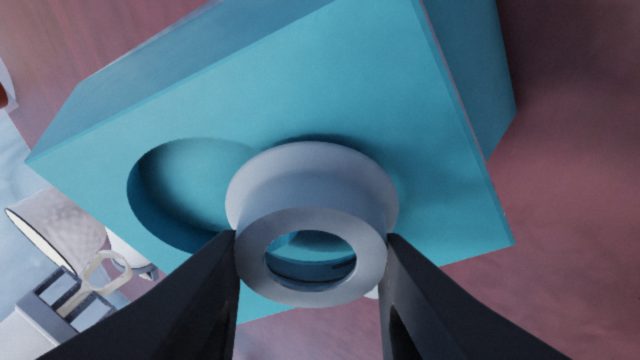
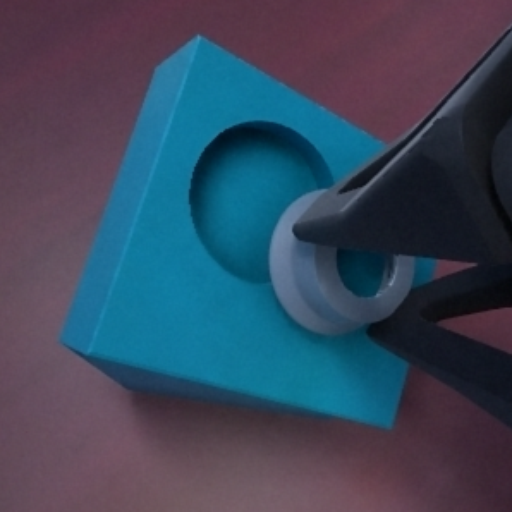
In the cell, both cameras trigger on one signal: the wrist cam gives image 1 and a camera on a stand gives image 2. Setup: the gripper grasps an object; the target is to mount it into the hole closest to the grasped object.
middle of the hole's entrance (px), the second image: [269, 203]
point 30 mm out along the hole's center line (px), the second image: [333, 192]
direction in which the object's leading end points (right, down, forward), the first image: [0.01, -0.65, 0.76]
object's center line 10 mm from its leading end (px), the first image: [311, 243]
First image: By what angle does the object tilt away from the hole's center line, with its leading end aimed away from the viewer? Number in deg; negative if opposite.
3
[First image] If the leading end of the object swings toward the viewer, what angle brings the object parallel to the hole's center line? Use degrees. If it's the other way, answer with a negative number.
3
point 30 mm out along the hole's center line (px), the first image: [190, 324]
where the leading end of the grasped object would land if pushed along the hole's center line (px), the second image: [326, 262]
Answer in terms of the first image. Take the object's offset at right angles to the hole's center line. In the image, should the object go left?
Yes
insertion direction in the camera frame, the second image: [-0.60, -0.04, 0.80]
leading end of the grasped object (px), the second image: [332, 262]
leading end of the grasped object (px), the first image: [312, 209]
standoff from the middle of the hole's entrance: 3 mm
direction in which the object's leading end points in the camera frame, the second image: [-0.63, 0.00, 0.78]
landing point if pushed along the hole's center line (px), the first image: [312, 199]
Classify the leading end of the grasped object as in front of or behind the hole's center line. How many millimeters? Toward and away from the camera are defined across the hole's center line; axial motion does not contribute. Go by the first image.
6 mm in front
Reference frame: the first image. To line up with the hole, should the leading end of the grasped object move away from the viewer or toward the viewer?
away
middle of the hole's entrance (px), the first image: [217, 206]
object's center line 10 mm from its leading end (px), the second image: [355, 260]
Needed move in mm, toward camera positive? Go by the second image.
15 mm
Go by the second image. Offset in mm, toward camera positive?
-15 mm
